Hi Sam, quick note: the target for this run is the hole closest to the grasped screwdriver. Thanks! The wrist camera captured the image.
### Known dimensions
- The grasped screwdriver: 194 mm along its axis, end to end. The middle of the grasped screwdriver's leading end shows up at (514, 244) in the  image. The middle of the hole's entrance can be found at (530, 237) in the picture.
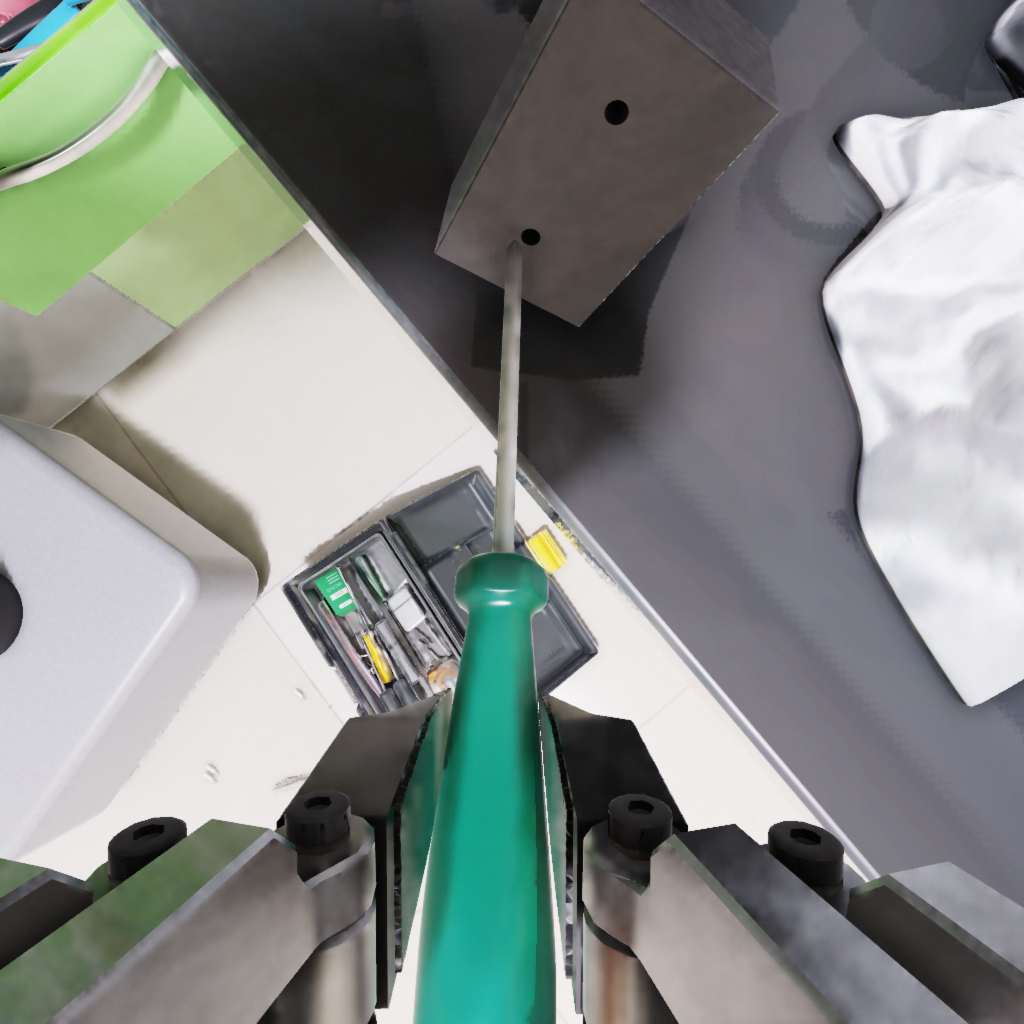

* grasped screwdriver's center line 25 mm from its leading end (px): (512, 309)
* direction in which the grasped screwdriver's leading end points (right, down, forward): [0.03, -0.90, 0.44]
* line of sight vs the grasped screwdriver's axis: 40°
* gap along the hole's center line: 5.8 mm

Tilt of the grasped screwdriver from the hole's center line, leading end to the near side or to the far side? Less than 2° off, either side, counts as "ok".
ok

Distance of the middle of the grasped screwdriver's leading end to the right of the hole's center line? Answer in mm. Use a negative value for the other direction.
-4.2

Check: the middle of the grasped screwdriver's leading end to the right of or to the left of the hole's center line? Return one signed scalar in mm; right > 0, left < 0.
-4.2

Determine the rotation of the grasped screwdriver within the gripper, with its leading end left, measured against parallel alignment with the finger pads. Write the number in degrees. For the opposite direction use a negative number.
-1

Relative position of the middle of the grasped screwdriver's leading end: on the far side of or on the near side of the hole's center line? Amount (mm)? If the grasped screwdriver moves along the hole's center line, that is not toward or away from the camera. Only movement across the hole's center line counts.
near side, 1.3 mm

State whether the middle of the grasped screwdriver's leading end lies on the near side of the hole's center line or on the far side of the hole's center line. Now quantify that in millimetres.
near side, 1.3 mm

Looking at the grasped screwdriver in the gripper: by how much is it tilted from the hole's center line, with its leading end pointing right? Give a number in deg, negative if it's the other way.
-5

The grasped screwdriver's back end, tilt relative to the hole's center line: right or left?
right
